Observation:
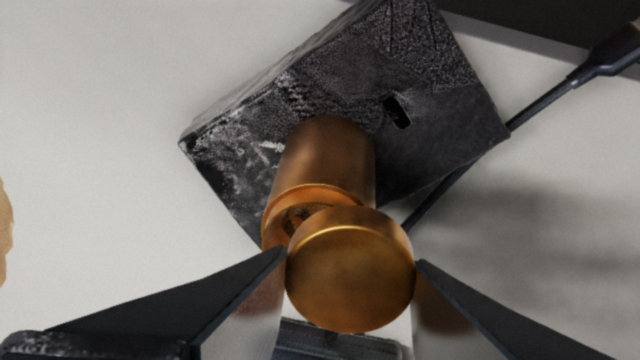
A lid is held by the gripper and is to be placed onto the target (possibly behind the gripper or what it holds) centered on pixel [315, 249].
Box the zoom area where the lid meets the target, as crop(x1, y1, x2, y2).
crop(230, 20, 570, 360)
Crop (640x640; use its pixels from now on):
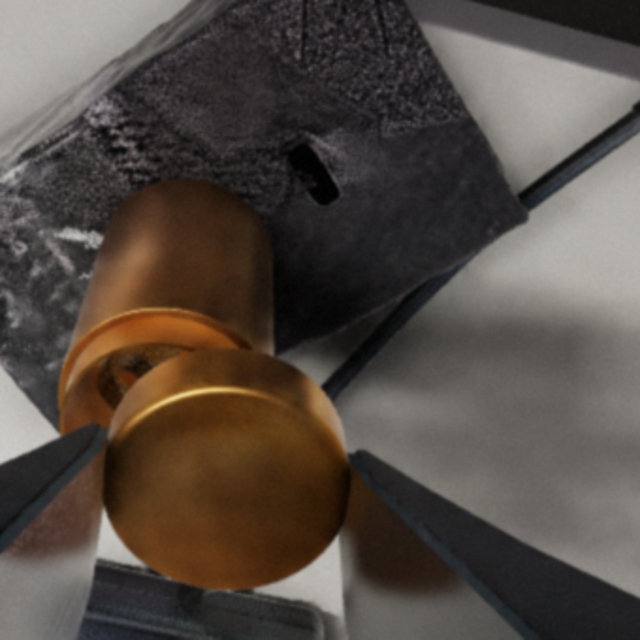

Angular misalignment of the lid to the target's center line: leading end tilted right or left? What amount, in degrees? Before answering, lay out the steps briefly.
Leading end at (225, 451)
10 mm back along its center line: (225, 493)
If it were straight, that would be at (223, 496)
The difference has a component of 1.1 px right
At about 7.54 px/mm, that's 1.1 / 7.54 = 0.1 mm
Its rear end leans asin(0.1 / 10) = 1° that way, so its leading end points left
Final answer: 1° left

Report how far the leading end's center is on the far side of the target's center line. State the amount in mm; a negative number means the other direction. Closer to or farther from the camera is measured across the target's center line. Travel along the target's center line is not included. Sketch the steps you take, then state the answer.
Leading end at (225, 451), target at (161, 431)
Gap along the axis ≈ 7.1 mm
Pushed straight on, it lands at (227, 423)
Its miss has a component of 14.9 px to the near side
Scale that way ≈ 5.63 px/mm
Offset = 14.9 / 5.63 = 2.6 mm
Final answer: -2.6

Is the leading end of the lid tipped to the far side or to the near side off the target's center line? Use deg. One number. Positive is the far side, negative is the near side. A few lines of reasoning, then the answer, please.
If it were straight, the lid would be seen about 36° from end-on
It's seen about 33° from end-on
Its rear end leans 36 - 33 = 3° to the near side, so its leading end points to the far side
Final answer: 3

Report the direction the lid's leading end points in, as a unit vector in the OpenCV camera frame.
[0.06, -0.43, 0.90]

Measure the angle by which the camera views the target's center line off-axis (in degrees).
35
